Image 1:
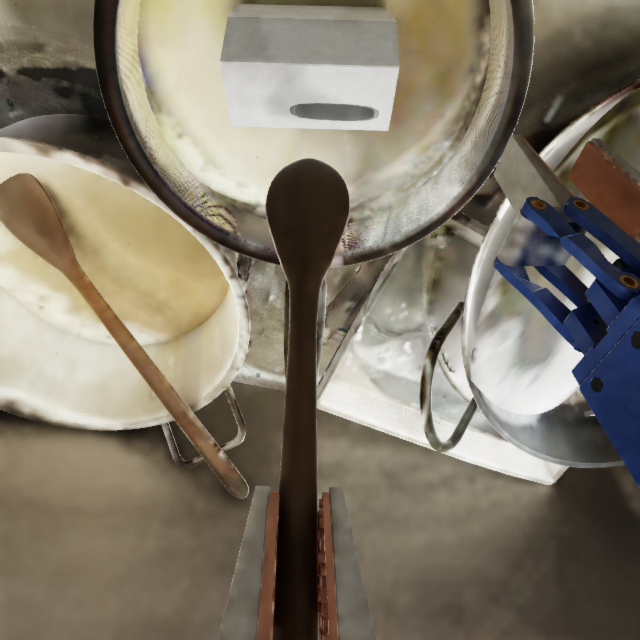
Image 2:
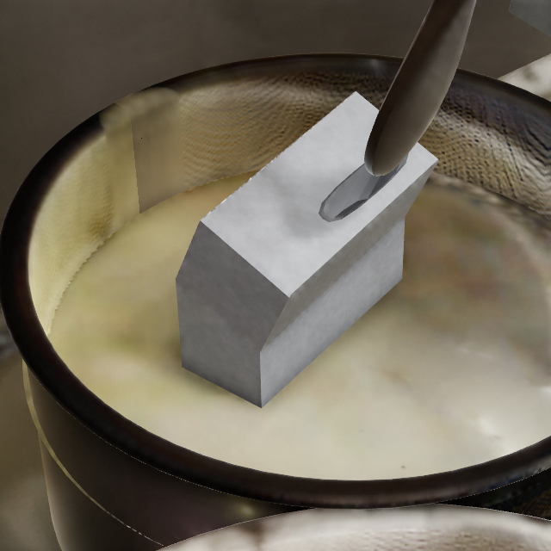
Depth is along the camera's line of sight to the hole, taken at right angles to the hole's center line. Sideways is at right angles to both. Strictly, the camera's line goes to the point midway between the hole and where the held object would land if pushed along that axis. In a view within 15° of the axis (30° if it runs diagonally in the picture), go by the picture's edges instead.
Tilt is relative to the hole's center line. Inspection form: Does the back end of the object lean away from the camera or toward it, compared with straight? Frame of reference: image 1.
The back end leans 5° toward the camera.
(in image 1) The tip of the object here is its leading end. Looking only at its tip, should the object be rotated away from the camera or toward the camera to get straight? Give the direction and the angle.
Toward the camera, 5°
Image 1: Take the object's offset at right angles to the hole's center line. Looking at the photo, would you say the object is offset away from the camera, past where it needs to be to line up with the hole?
Yes
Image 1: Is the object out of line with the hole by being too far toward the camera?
No
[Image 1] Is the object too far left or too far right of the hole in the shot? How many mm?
Left, 11.4 mm
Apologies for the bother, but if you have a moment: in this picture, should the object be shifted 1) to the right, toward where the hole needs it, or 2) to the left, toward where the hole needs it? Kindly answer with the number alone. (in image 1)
1
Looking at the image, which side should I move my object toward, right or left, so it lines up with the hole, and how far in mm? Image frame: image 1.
Right, 11.4 mm
